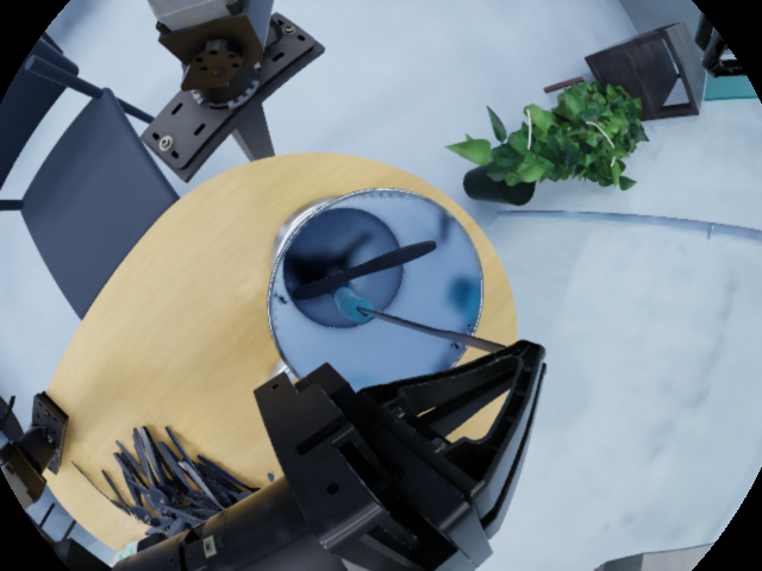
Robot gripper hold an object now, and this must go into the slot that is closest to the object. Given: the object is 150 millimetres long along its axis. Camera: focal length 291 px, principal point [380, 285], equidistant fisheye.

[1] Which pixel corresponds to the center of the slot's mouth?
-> [362, 311]
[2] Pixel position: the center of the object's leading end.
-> [360, 309]
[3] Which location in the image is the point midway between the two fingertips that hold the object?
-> [533, 354]
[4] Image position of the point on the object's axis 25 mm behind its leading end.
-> [377, 314]
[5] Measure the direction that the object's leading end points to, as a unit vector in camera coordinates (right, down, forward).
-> [-0.56, -0.09, 0.82]
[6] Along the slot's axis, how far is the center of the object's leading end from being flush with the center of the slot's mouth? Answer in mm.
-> 0.7 mm
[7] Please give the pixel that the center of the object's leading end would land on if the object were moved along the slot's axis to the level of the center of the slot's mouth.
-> [360, 309]
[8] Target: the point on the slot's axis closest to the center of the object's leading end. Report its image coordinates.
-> [363, 311]
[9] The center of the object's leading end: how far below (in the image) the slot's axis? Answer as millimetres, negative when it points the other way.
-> -0.8
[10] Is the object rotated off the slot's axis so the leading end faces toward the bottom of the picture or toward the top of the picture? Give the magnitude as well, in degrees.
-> 1 deg down
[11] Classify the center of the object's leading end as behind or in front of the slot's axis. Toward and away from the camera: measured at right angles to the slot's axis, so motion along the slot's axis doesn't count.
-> In front
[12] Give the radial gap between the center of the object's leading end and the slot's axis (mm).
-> 2.8
